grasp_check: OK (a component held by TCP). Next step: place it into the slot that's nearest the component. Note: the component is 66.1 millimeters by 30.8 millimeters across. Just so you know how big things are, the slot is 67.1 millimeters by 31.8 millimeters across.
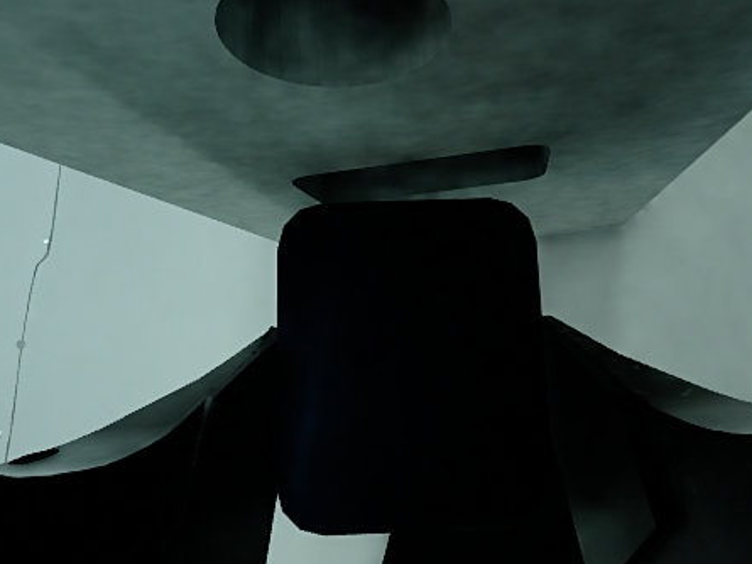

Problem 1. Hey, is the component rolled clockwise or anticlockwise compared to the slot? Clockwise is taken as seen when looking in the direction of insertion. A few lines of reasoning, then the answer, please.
Across its leading end, its midline runs from x=309, y=212 to x=503, y=206
Matched to the slot, that would run from x=314, y=216 to x=504, y=201
So it's rolled about 10° clockwise
Answer: Clockwise
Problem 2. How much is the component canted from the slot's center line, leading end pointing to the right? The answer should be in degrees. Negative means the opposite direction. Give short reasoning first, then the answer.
Leading end at x=406, y=209
50 mm back along its center line: x=412, y=395
If it were straight, that would be at x=422, y=394
The difference has a component of 10.0 px to the left
At about 3.83 px/mm, that's 10.0 / 3.83 = 2.6 mm
Its tail end leans asin(2.6 / 50) = 3° that way, so its leading end points to the right
Answer: 3
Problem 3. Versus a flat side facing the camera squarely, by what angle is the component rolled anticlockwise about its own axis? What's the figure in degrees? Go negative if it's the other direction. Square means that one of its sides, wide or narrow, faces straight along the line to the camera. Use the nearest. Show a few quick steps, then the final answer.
Across its leading end, its midline runs from x=309, y=212 to x=503, y=206
Square to the camera, that would run from x=309, y=212 to x=502, y=206
So it's rolled about 0°
Answer: 0
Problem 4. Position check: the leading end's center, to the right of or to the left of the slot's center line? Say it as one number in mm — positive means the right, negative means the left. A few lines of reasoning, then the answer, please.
Leading end at x=406, y=209, slot at x=423, y=178
Gap along the axis ≈ 7.6 mm
Pushed straight in, it lands at x=404, y=182
Its miss has a component of 19.3 px to the left
Scale that way ≈ 3.63 px/mm
Offset = 19.3 / 3.63 = 5.3 mm
Answer: -5.3
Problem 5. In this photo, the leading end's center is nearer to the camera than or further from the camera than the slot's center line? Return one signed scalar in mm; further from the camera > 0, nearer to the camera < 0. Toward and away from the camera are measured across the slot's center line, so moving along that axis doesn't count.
2.2
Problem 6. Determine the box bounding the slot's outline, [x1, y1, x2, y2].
[283, 141, 552, 206]
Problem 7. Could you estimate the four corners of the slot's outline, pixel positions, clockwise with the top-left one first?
x=283, y=178, x=552, y=141, x=544, y=178, x=325, y=206
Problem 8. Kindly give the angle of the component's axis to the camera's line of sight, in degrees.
76°
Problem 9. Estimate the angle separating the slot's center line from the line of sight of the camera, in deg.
74°
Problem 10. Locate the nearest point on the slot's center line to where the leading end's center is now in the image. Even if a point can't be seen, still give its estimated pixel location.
x=425, y=205
